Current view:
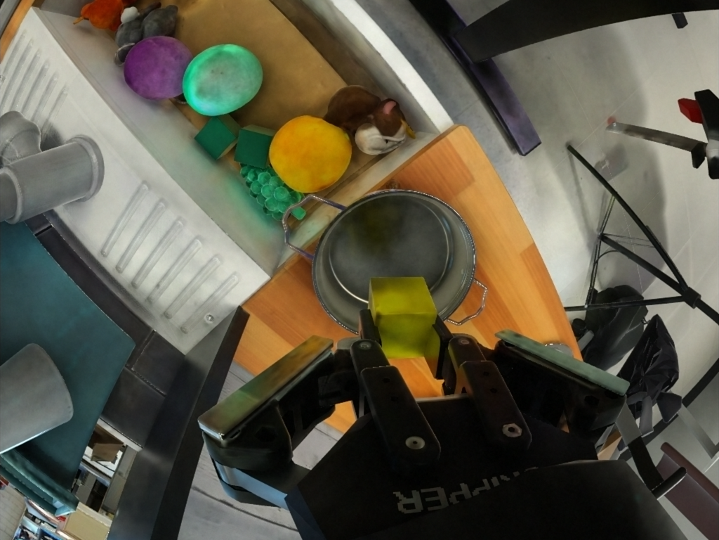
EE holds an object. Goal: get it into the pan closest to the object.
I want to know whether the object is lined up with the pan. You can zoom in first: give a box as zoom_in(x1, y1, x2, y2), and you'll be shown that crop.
zoom_in(230, 110, 540, 420)
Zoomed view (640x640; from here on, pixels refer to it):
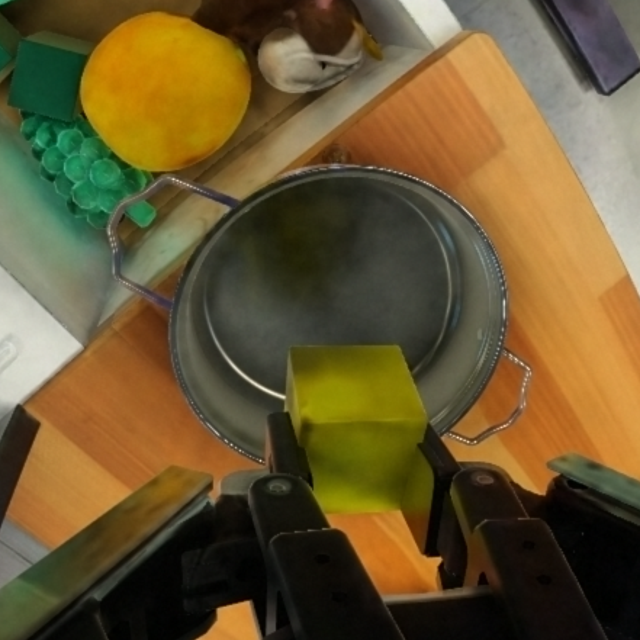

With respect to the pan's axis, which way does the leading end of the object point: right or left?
right

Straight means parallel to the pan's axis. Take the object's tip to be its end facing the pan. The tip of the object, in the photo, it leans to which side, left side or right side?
right

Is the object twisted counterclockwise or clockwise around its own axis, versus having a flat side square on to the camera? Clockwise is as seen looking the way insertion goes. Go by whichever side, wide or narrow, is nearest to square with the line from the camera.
clockwise

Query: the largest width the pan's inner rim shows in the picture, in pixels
332 px

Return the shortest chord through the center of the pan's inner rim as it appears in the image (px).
293 px

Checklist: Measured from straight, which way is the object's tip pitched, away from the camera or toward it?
The tip is pitched 7° toward the camera.

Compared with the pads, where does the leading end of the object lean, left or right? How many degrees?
left, 1°

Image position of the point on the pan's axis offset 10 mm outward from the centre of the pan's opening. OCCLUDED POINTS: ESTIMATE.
[352, 355]

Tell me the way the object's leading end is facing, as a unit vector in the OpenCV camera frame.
[-0.07, -0.55, 0.83]

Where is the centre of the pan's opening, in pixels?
[345, 339]

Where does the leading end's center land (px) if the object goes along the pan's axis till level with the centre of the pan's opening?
[327, 358]

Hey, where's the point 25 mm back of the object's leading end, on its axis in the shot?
[355, 459]

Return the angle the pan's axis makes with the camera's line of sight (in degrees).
29°

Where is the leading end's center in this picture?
[338, 392]

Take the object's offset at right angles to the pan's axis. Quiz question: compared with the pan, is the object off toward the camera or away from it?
Away from it

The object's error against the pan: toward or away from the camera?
Away

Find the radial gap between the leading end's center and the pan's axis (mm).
7.7 mm
